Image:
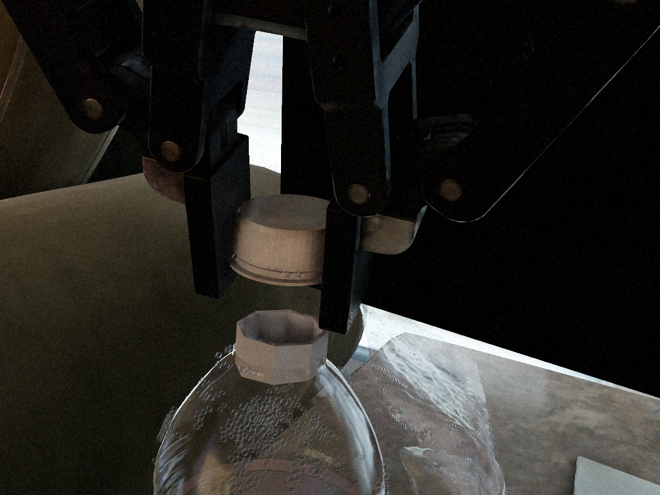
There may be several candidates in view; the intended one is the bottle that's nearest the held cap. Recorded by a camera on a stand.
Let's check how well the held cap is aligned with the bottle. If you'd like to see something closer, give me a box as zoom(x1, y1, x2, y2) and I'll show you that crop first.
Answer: zoom(200, 160, 470, 430)
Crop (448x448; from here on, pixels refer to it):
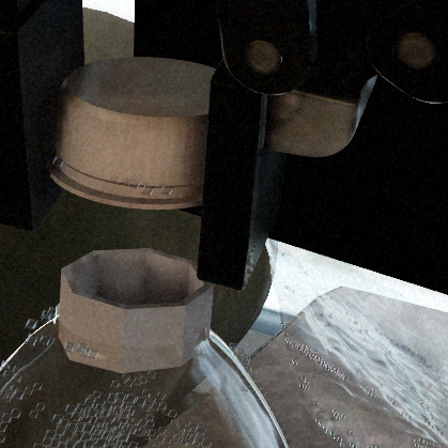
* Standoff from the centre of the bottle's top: 20.2 mm
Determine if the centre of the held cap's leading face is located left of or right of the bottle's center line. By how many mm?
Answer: Right, 0.3 mm
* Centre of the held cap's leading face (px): (146, 169)
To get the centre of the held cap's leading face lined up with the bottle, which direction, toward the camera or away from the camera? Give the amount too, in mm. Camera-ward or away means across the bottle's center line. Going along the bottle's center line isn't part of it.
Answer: Away, 5.1 mm
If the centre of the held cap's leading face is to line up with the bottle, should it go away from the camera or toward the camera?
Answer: Away
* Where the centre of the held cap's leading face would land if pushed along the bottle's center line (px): (138, 290)
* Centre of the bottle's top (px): (137, 277)
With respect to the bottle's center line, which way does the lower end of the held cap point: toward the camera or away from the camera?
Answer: Away
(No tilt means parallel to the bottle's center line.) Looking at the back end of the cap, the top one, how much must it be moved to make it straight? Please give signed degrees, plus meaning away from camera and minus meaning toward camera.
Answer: +4.5°
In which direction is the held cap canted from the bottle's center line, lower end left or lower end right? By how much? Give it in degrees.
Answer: Right, 0.3°
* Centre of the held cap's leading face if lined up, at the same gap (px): (145, 159)
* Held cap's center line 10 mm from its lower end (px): (150, 108)
